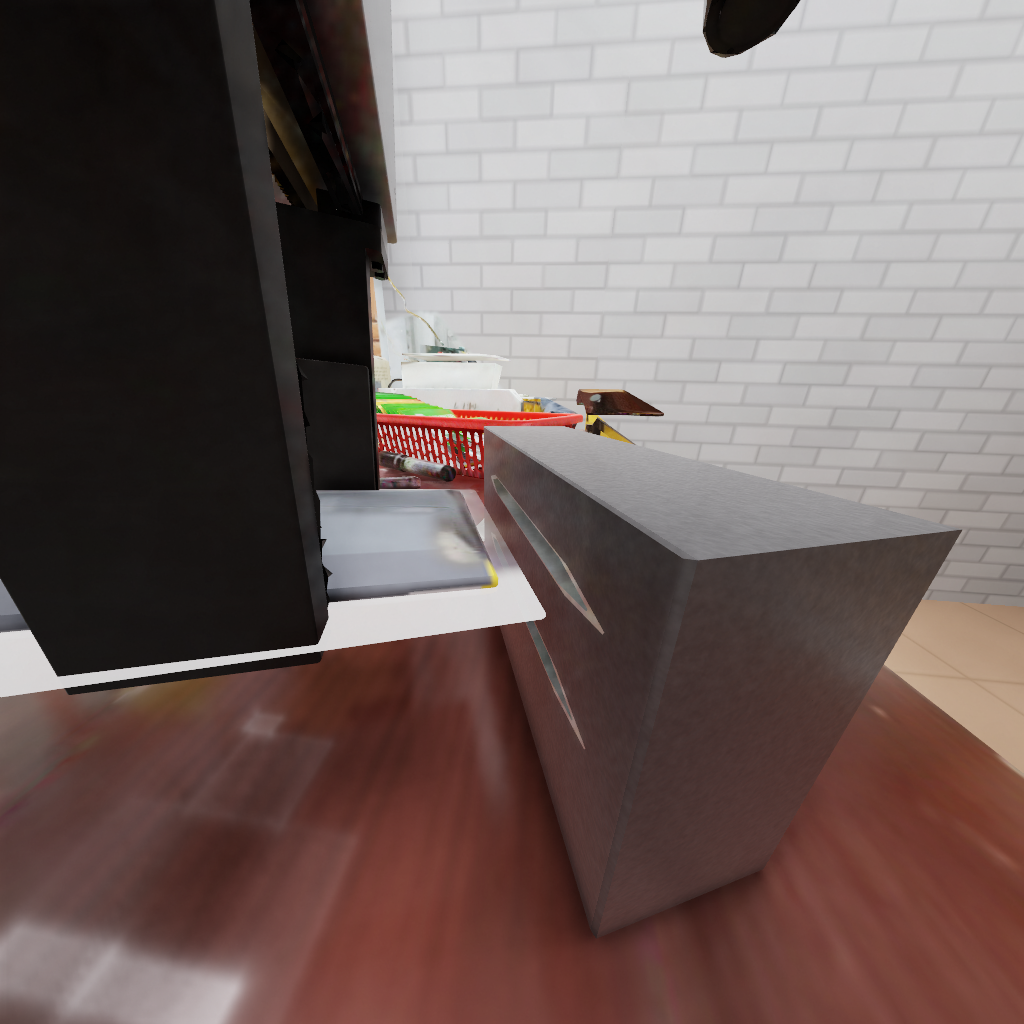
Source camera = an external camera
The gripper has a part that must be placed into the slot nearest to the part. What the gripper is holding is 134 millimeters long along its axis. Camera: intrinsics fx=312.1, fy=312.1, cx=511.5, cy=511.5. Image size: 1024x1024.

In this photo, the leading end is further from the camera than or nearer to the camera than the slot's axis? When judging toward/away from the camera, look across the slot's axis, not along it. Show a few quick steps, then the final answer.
Leading end at (498,527), slot at (520,517)
Gap along the axis ≈ 5.4 mm
Pushed straight in, it lands at (516,526)
Its miss has a component of 4.5 px further from the camera
Scale that way ≈ 0.84 px/mm
Offset = 4.5 / 0.84 = 5.4 mm
Answer: Further
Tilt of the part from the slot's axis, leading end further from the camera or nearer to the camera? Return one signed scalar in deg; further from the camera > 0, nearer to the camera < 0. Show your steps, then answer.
If it were straight, the part would be seen about 79° from end-on
It's seen about 76° from end-on
Its tail end leans 79 - 76 = 3° nearer to the camera, so its leading end points further from the camera
Answer: 3
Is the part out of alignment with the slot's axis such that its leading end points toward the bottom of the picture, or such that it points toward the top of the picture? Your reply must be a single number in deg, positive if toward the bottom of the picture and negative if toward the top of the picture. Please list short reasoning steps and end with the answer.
Leading end at (498,527)
30 mm back along its center line: (392,533)
If it were straight, that would be at (393,535)
The difference has a component of 1.7 px toward the top of the picture
At about 3.63 px/mm, that's 1.7 / 3.63 = 0.5 mm
Its tail end leans asin(0.5 / 30) = 1° that way, so its leading end points toward the bottom of the picture
Answer: 1
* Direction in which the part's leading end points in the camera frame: [0.96, -0.04, 0.29]
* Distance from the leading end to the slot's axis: 5.9 mm
